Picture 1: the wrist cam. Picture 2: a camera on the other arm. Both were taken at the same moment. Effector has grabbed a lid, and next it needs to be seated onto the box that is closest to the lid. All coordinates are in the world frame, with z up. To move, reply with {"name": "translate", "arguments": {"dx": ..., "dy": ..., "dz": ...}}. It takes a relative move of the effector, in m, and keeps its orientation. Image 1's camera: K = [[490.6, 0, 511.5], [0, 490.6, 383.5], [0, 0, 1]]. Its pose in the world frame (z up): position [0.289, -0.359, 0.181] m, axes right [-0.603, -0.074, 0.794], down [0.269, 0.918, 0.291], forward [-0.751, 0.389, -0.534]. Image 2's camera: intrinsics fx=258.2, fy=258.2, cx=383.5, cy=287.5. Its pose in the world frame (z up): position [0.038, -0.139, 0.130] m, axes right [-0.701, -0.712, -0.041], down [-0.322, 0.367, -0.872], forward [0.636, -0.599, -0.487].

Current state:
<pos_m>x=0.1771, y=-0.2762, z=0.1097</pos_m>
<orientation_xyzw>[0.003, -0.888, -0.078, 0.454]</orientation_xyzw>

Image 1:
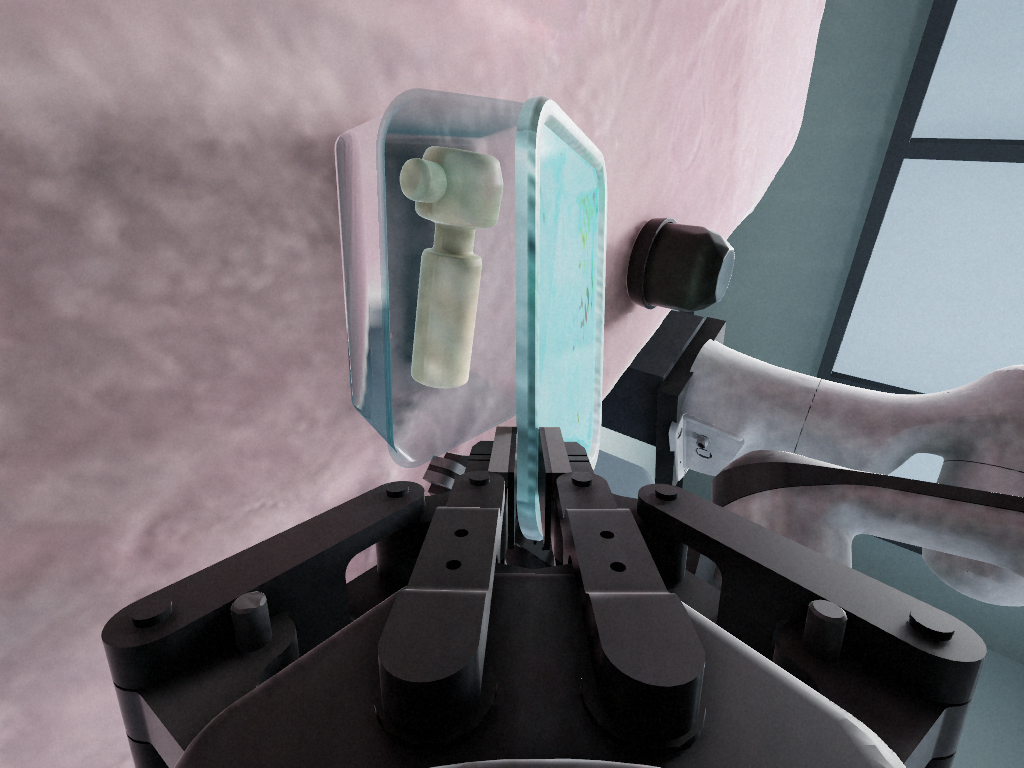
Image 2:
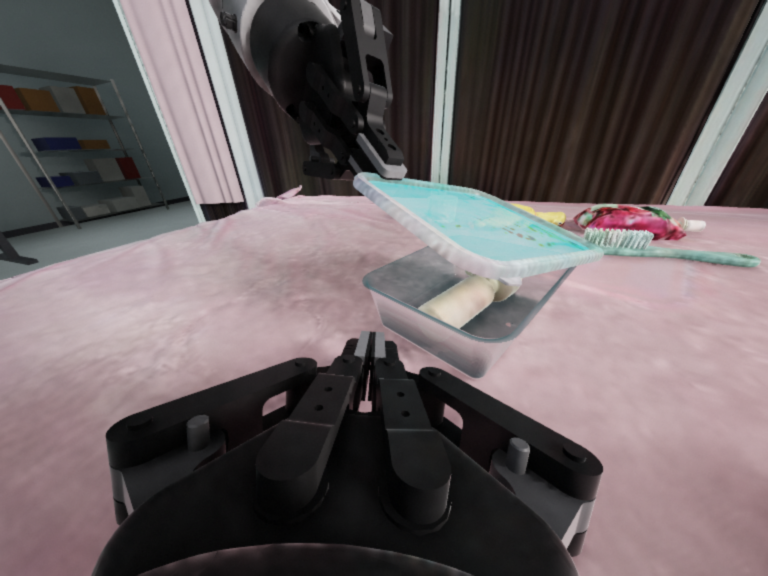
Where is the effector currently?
x=0.1771, y=-0.2762, z=0.1097

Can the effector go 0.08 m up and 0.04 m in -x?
{"name": "translate", "arguments": {"dx": -0.0400, "dy": 0.0000, "dz": 0.0800}}
